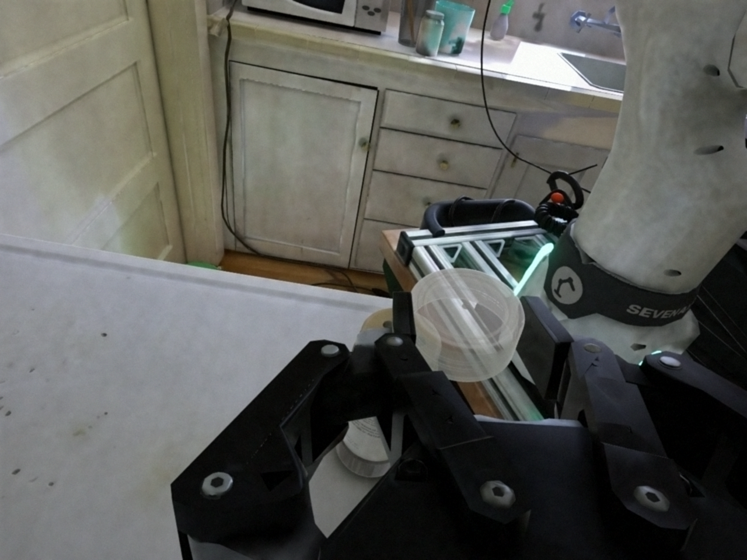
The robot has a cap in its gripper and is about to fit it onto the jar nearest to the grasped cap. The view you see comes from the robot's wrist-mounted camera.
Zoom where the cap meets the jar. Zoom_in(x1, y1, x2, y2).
zoom_in(290, 230, 570, 510)
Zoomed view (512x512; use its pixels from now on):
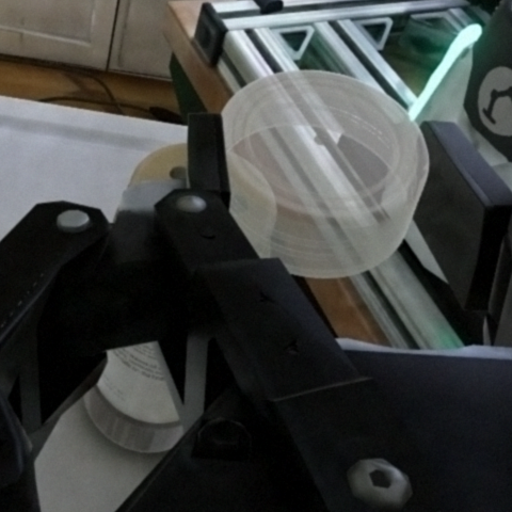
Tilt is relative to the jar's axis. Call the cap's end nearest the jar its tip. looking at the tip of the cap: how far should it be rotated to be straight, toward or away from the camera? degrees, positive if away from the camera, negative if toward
-5°
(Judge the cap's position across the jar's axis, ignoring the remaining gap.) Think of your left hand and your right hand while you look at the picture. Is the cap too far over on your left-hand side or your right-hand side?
It's too far over on the right-hand side.
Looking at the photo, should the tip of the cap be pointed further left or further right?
It should be pointed further left.
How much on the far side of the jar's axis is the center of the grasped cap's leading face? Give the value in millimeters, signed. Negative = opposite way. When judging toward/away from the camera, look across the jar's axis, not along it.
-13
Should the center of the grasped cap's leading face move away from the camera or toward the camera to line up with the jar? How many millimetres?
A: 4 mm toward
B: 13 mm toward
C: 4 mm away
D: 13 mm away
D
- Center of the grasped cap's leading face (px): [308, 193]
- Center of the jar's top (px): [204, 194]
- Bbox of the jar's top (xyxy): [130, 141, 277, 256]
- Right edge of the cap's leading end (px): [408, 222]
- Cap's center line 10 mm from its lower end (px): [315, 163]
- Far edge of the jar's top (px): [224, 146]
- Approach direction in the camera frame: [-0.15, 0.75, 0.65]
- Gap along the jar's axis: 26 mm
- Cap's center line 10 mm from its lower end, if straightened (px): [321, 162]
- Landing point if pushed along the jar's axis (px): [278, 265]
